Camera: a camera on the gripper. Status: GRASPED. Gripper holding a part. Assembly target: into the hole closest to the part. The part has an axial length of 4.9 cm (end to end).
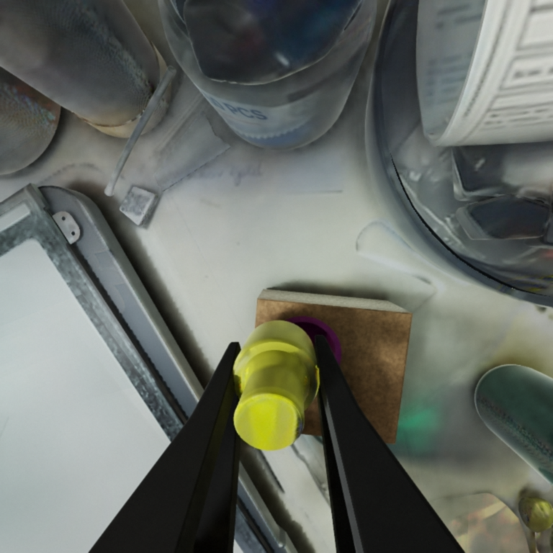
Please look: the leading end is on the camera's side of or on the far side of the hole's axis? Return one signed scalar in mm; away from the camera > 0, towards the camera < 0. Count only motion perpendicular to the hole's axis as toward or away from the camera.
-5.4

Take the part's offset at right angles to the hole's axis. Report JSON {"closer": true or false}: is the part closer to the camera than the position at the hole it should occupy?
{"closer": true}

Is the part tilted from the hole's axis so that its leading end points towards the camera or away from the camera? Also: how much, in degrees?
away, 1 degree

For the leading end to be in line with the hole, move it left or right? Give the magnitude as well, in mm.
right, 10.0 mm

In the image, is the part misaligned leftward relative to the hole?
Yes

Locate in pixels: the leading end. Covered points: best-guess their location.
(279, 355)

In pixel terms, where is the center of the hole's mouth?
(302, 354)

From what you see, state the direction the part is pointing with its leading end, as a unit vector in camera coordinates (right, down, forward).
[0.06, -0.08, 0.99]

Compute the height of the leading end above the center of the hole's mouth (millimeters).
15.3 mm

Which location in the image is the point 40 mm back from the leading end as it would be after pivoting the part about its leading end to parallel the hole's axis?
(275, 407)

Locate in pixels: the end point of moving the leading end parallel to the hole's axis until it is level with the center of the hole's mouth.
(280, 343)
